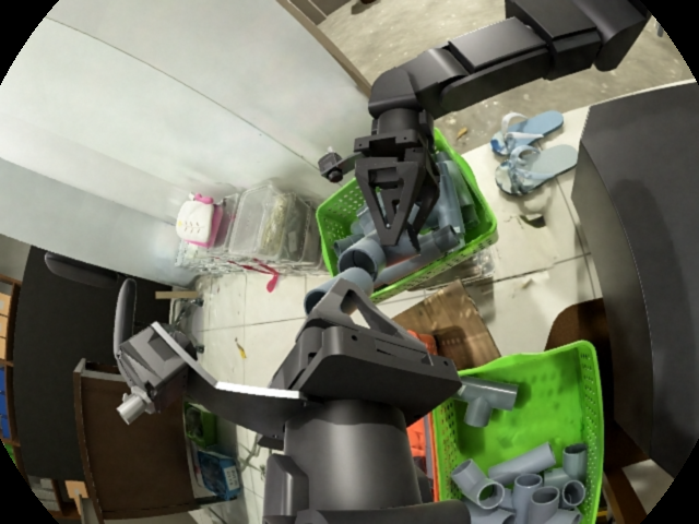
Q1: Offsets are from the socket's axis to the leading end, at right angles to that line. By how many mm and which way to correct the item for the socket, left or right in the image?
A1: 5 mm left

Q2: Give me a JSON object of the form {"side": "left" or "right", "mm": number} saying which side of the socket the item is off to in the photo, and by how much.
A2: {"side": "right", "mm": 5}

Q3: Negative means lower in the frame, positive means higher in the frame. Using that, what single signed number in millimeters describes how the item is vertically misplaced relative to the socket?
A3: -10 mm

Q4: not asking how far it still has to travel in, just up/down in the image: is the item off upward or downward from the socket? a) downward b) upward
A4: a
